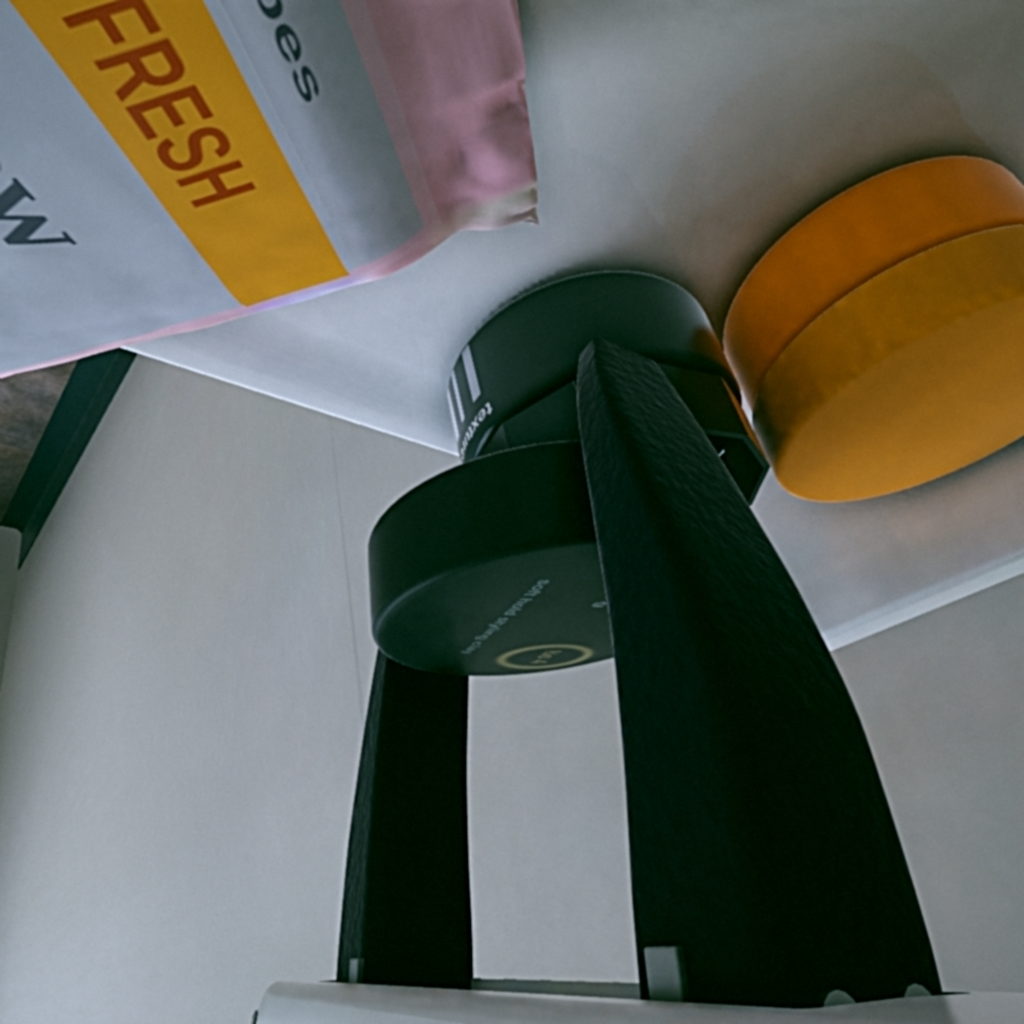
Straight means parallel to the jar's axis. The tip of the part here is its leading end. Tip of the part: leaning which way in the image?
Right

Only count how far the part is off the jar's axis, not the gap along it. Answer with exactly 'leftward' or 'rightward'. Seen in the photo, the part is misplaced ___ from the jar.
leftward

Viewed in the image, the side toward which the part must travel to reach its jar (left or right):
Right

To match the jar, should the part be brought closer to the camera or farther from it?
Farther

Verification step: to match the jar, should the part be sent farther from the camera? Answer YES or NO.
YES

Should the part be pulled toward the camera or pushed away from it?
pushed
